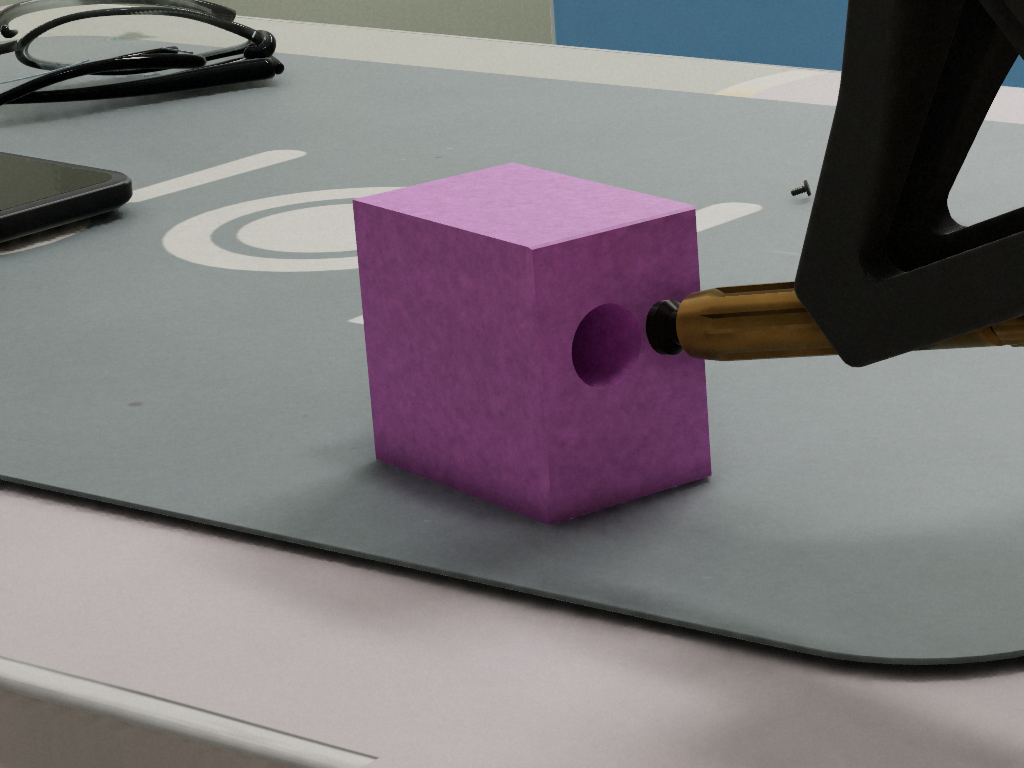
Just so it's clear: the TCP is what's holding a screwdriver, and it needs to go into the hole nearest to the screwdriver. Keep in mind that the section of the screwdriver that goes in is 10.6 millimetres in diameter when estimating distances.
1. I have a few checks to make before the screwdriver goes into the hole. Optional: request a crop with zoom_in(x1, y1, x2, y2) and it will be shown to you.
zoom_in(450, 160, 800, 510)
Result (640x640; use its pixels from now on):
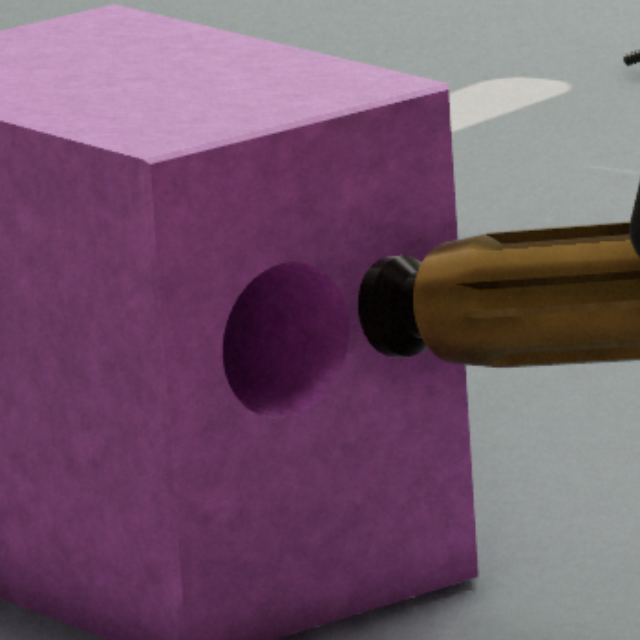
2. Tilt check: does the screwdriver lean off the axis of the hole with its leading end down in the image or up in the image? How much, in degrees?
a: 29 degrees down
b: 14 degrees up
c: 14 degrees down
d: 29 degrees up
c
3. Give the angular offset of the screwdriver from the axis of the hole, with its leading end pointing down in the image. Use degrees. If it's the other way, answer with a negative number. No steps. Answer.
14
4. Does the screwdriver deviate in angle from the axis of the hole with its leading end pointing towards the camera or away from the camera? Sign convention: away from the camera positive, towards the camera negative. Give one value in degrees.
-5
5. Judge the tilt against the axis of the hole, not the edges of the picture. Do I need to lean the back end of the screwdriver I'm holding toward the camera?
Yes.
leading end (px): (389, 307)
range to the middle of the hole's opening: 48.5 cm
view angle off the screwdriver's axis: 47 degrees
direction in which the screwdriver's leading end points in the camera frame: [-0.69, 0.04, 0.72]
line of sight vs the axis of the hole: 39 degrees
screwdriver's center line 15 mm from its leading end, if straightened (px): (509, 341)
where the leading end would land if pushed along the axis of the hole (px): (296, 280)
